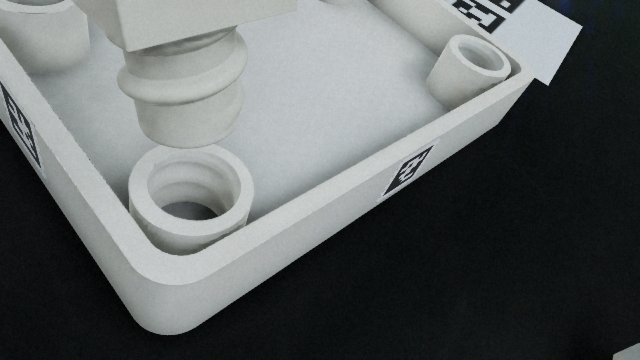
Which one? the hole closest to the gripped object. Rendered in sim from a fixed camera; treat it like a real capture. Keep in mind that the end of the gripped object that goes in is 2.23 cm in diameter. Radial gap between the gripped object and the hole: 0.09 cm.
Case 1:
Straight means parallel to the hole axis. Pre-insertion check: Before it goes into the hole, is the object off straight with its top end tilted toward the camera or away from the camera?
Its top end is tilted 9° away from the camera.
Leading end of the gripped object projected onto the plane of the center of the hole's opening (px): (182, 206)

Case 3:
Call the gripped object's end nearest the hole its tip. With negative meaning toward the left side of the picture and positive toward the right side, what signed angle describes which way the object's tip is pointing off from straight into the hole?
+11°

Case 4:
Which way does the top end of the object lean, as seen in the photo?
Left
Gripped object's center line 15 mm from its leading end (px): (182, 55)

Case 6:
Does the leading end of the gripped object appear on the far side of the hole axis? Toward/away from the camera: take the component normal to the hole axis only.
No
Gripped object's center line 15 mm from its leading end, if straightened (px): (196, 63)
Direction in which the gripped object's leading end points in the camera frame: [-0.09, 0.74, 0.67]
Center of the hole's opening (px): (195, 183)
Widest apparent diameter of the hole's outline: 93 px
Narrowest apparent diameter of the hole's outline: 69 px

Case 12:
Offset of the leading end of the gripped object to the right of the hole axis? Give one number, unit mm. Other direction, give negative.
-2.7

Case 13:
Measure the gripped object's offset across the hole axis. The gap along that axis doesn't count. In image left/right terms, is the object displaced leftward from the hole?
Yes
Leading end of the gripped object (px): (190, 121)
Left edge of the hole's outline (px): (147, 178)
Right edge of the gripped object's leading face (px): (239, 121)
